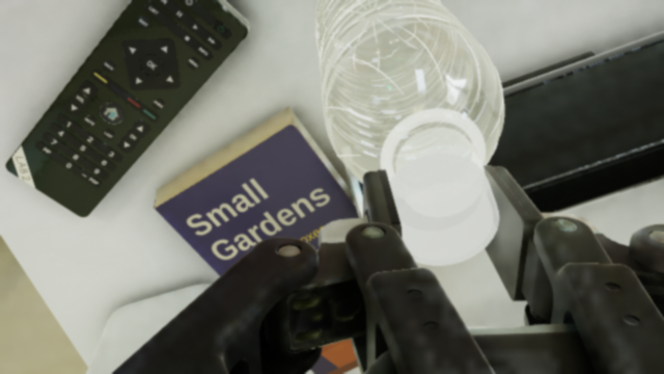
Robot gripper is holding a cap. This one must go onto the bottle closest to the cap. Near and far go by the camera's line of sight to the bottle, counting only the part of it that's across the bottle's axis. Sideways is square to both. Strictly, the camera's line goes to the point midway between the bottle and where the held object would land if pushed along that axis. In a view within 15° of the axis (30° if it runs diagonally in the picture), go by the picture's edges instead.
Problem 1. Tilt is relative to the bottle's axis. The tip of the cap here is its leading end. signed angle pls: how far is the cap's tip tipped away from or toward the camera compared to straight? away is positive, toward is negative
-5.4°
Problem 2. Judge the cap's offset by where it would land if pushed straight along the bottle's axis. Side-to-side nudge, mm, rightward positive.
3.2 mm
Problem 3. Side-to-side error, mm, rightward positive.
-3.2 mm
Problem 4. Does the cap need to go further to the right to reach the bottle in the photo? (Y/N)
Y
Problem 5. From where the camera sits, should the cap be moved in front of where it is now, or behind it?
in front
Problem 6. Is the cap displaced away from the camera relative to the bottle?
Yes
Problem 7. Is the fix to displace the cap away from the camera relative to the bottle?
No
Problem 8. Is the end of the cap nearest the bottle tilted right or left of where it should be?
right
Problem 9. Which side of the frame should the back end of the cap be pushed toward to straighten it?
Right
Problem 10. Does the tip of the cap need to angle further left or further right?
Further left
